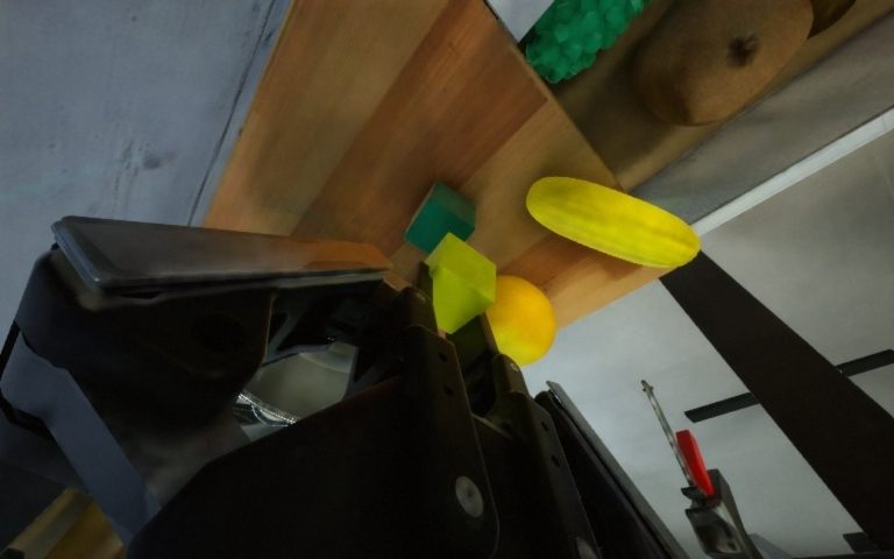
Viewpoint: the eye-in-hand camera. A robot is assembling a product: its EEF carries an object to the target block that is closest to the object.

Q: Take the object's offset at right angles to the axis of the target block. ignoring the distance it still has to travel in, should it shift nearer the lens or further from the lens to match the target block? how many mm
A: nearer the lens, 6 mm
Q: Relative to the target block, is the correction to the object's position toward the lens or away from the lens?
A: Toward the lens
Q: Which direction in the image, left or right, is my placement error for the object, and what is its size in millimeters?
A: Right, 12 mm
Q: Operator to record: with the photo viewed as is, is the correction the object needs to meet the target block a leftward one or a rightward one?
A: Leftward
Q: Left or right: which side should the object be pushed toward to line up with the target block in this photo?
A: left
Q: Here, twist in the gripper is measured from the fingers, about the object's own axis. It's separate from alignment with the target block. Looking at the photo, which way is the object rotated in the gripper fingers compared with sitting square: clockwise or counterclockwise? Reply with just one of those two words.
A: counterclockwise
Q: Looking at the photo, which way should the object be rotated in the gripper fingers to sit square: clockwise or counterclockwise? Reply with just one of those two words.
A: clockwise
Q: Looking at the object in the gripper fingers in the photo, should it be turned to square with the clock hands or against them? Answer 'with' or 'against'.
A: with
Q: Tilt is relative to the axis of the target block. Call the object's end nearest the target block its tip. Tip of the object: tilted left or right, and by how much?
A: Right by 3°
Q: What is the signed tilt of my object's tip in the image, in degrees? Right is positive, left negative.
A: 3°
